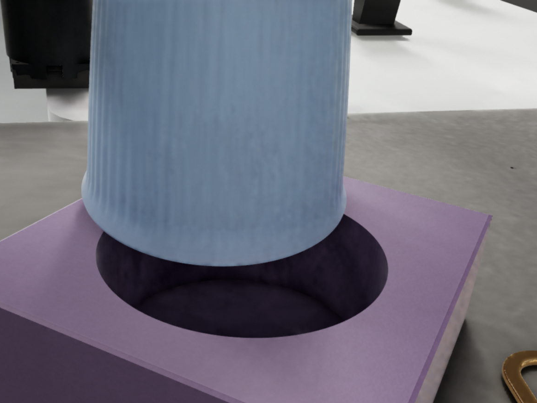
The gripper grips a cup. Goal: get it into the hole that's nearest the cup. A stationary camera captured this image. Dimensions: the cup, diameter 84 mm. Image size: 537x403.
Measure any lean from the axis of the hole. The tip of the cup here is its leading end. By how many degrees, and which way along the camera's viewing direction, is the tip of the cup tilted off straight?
6.4° away from the camera
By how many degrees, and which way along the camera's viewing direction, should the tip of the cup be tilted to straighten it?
6.4° toward the camera
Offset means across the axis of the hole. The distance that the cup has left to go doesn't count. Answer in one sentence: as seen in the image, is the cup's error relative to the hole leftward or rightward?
Its error is leftward.
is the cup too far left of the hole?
yes
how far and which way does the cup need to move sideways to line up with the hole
10 mm right
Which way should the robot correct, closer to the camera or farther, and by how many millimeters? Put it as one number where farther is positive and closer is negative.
-24 mm
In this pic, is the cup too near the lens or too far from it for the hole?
Too far
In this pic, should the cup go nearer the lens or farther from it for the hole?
Nearer
